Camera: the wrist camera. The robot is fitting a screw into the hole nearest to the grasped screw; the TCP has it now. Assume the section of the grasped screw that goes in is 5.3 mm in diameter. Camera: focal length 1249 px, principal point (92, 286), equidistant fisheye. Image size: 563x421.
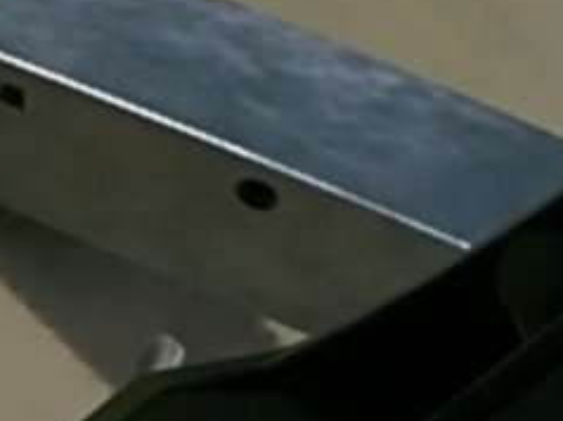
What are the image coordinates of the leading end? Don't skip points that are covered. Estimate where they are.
(168, 345)
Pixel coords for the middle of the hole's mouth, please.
(256, 194)
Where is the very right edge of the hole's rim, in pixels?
(278, 205)
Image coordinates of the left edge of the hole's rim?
(235, 184)
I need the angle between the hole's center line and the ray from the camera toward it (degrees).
53 degrees
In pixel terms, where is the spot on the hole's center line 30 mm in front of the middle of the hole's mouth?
(178, 360)
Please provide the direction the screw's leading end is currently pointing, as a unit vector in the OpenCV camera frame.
[0.43, -0.75, 0.50]
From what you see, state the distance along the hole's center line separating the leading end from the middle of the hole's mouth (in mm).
31.8 mm
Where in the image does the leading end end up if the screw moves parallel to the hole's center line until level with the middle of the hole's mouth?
(253, 165)
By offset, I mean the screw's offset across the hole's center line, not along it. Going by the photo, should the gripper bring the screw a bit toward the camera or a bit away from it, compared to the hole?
A bit away from the camera, 5.9 mm.
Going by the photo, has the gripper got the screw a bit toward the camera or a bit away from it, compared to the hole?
A bit toward the camera, 5.9 mm.
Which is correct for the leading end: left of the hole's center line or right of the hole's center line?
left
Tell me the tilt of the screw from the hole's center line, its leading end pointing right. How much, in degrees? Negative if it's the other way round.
1
